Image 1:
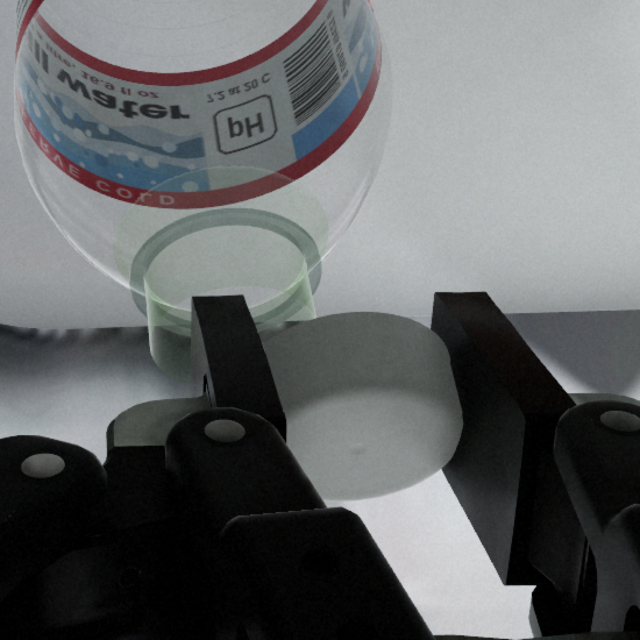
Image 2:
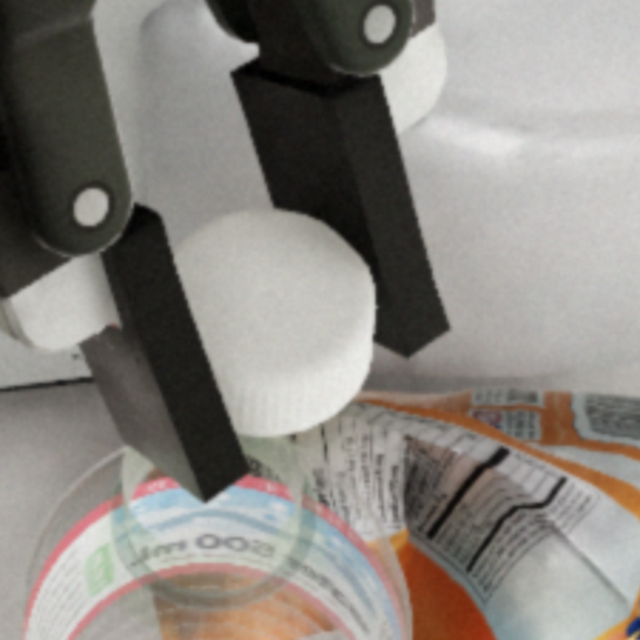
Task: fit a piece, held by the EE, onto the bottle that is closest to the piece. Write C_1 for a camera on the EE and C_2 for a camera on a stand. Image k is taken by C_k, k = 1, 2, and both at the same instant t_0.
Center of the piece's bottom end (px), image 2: [262, 342]
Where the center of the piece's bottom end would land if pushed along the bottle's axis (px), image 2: [258, 430]
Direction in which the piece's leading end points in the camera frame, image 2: [0.10, 0.51, 0.85]
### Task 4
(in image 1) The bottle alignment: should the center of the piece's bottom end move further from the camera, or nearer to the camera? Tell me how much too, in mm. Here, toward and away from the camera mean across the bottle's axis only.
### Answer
Further, 3.3 mm
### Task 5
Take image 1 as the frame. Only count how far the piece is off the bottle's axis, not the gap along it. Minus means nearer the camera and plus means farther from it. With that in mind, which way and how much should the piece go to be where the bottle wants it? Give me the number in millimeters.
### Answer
+3.3 mm
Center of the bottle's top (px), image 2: [211, 511]
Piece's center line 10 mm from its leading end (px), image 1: [356, 441]
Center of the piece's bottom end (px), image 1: [344, 378]
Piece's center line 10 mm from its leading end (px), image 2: [264, 297]
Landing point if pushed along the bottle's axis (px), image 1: [319, 251]
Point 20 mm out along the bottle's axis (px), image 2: [212, 438]
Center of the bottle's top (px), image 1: [225, 281]
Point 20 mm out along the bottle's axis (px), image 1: [240, 393]
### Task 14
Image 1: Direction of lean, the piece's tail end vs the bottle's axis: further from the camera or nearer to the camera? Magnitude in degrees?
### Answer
Nearer, 0.6 degrees
